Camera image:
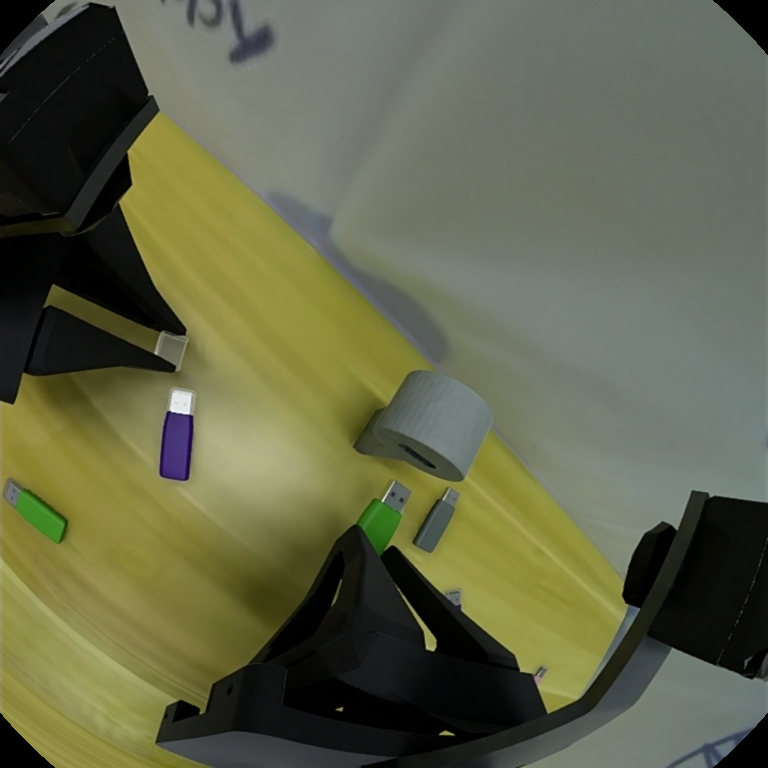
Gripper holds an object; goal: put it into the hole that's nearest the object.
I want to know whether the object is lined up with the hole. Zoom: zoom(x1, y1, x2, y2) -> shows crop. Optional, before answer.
zoom(310, 380, 480, 550)
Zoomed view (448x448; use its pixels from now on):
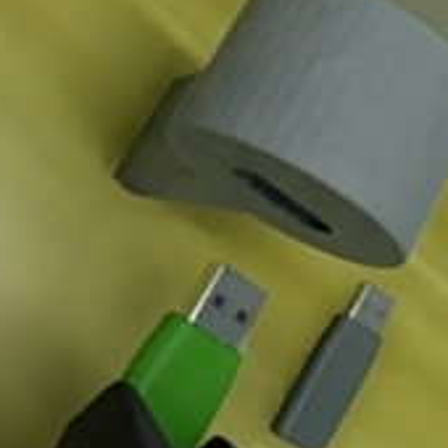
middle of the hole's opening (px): (283, 201)
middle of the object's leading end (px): (240, 276)
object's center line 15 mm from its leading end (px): (196, 350)
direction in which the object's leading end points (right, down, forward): [0.51, -0.78, 0.37]
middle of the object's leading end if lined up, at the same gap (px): (241, 273)
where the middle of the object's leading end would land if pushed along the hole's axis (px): (280, 207)
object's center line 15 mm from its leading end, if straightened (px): (196, 350)
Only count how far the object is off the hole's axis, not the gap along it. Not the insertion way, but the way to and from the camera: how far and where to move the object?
5 mm closer to the camera
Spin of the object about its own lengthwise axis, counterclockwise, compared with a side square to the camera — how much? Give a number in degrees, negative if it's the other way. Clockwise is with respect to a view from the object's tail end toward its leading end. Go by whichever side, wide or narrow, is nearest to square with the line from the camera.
-35.2
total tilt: 1.0°
